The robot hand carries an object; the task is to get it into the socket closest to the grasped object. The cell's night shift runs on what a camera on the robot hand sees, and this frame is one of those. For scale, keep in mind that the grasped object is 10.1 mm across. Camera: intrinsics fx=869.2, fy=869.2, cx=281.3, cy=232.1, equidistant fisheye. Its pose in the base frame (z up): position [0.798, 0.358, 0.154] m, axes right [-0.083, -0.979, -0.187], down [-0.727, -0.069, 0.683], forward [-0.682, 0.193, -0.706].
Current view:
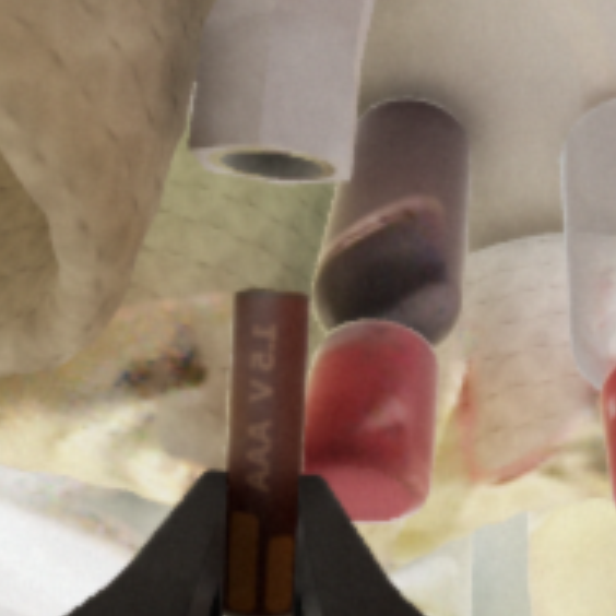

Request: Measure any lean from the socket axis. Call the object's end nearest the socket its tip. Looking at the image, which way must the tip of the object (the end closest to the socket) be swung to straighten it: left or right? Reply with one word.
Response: right
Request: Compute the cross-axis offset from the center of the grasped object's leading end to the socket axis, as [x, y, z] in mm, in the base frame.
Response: [-4.9, 3.1, -3.7]
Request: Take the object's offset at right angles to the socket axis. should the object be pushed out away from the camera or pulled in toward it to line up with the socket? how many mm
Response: pushed out away from the camera, 6.7 mm
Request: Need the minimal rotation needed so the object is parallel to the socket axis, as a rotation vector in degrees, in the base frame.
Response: [-2, 2, -2]
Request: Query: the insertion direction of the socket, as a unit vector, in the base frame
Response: [0.60, 0.00, -0.80]
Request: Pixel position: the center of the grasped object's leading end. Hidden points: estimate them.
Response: [271, 292]
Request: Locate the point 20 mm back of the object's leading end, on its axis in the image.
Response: [264, 444]
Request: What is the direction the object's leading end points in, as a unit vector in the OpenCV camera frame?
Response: [0.04, -0.99, 0.13]
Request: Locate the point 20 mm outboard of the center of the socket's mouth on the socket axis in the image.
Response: [257, 306]
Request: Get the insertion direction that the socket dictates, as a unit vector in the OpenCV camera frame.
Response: [0.10, -0.98, 0.15]
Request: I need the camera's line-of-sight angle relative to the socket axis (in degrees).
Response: 76.9°
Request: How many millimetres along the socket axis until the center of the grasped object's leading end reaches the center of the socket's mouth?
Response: 18.4 mm
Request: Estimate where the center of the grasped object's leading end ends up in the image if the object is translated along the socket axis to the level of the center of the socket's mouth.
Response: [285, 155]
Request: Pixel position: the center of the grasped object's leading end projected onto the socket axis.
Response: [258, 294]
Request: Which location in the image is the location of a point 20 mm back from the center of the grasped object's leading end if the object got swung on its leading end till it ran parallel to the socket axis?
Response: [256, 444]
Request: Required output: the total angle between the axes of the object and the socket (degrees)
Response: 3.4°
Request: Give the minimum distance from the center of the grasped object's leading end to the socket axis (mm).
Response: 6.9 mm
